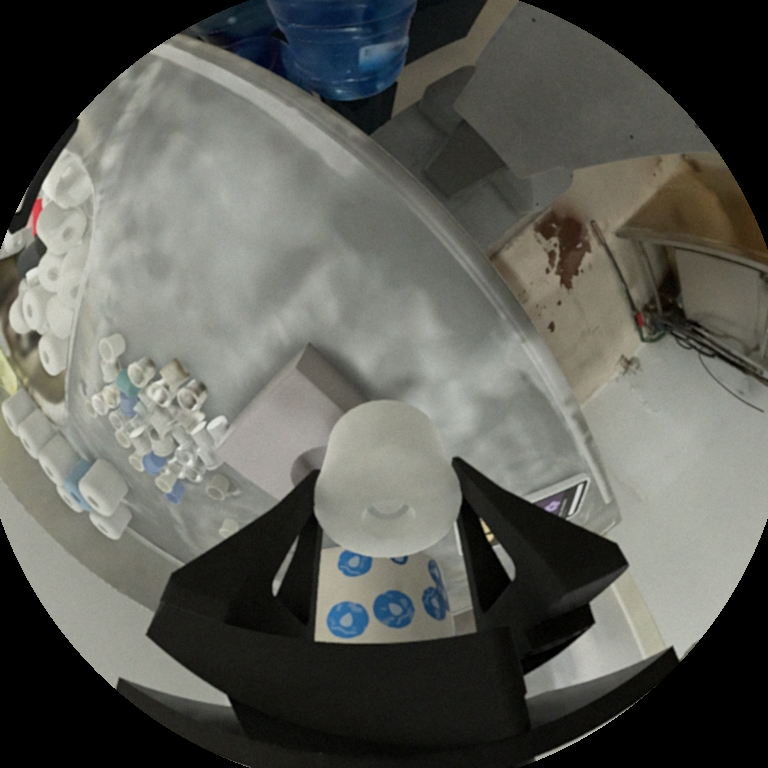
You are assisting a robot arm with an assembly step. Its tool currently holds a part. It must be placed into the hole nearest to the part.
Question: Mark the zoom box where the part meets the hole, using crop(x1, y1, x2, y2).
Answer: crop(170, 240, 530, 600)
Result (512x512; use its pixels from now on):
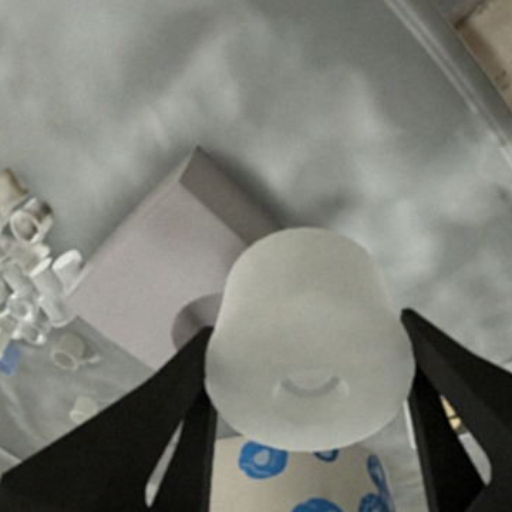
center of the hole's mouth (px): (236, 342)
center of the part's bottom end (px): (305, 301)
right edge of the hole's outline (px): (303, 345)
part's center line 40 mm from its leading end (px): (310, 379)
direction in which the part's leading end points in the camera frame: [-0.03, -0.32, 0.95]
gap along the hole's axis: 15.2 mm
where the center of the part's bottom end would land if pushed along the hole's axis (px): (303, 276)

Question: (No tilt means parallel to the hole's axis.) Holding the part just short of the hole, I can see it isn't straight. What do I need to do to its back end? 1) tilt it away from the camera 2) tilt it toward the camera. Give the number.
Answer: 1

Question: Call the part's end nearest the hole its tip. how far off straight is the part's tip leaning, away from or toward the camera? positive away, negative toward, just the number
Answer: +8°

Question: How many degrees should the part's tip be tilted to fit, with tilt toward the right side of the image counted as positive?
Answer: -2°

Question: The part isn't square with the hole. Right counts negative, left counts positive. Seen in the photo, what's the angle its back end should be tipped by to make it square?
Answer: -2°

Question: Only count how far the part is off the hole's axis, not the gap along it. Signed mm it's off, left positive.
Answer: -26.8 mm

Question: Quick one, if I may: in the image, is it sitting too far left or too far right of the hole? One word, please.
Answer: right

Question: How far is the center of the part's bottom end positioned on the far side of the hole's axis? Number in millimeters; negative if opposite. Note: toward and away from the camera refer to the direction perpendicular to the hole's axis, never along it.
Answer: -39.3
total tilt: 9°
